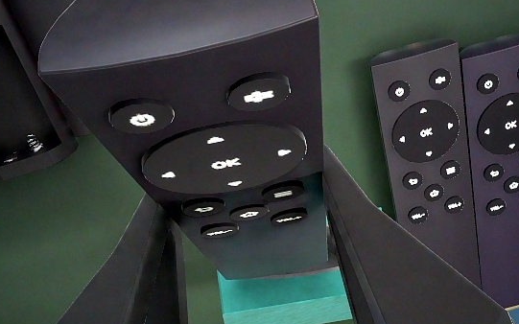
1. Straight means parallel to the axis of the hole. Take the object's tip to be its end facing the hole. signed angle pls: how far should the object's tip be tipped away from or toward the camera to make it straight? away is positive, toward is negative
-8°
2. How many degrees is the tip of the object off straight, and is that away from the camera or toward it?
8°, away from the camera
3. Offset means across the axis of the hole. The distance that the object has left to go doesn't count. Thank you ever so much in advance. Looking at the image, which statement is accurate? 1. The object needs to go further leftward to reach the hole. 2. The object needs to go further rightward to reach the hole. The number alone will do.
2
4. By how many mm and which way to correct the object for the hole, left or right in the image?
12.6 mm right
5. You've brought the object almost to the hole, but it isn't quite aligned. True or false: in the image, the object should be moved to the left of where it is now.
False
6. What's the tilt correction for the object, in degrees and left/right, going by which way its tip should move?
5° left
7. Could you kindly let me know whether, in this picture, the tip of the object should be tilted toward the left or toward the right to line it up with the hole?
The tip should be tilted toward the left.
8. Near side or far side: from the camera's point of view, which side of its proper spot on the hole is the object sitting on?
Near side
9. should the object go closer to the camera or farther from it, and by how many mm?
farther from the camera, 8.7 mm
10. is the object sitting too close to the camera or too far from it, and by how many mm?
too close to the camera, 8.7 mm
